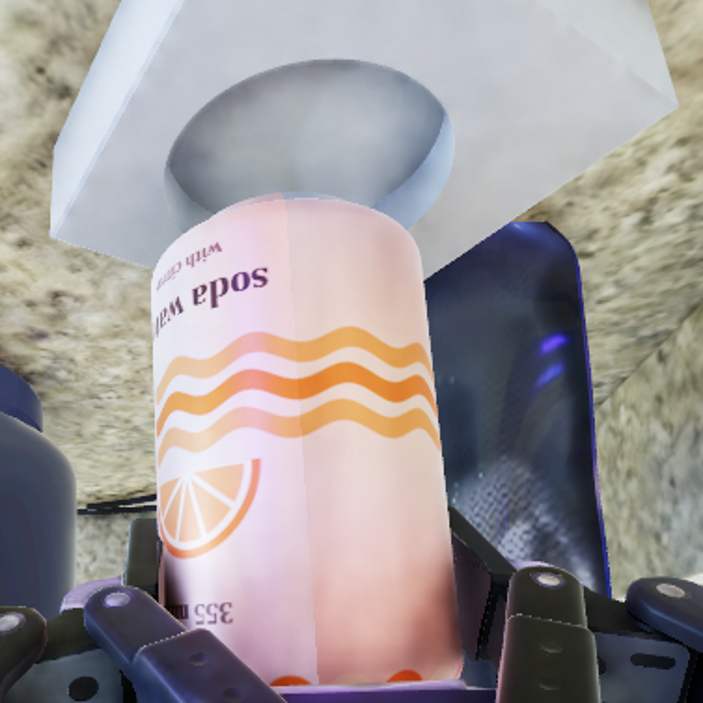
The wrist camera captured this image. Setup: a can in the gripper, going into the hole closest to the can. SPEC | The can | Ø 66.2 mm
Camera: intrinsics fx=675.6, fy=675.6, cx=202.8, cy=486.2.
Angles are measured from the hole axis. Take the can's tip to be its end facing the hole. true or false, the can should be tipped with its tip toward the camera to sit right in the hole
false
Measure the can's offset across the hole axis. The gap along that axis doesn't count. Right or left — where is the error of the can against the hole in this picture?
Left
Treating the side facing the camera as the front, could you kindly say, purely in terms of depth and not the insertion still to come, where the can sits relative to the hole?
Behind it
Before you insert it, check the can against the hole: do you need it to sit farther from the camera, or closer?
Closer
